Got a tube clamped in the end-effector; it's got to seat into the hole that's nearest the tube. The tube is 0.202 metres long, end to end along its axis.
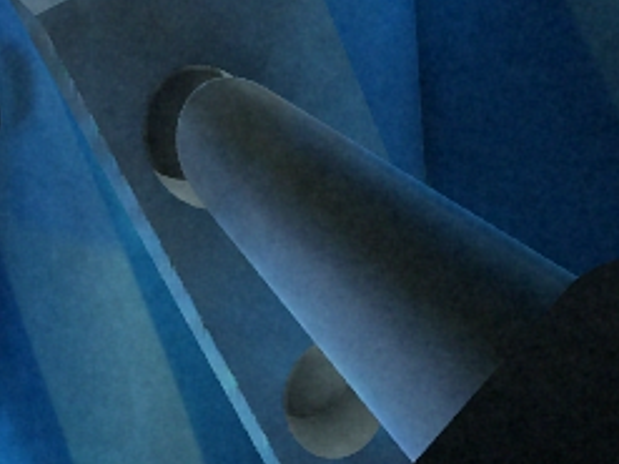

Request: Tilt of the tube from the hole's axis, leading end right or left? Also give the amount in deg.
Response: 7° right
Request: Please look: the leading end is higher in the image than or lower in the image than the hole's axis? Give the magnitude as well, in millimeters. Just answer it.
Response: 2 mm higher
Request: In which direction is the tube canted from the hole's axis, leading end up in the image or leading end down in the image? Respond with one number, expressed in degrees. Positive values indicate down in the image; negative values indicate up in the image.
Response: 7
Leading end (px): (244, 153)
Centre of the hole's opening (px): (208, 138)
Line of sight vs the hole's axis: 27°
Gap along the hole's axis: 16 mm
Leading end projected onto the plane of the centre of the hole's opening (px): (216, 129)
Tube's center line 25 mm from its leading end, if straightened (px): (295, 197)
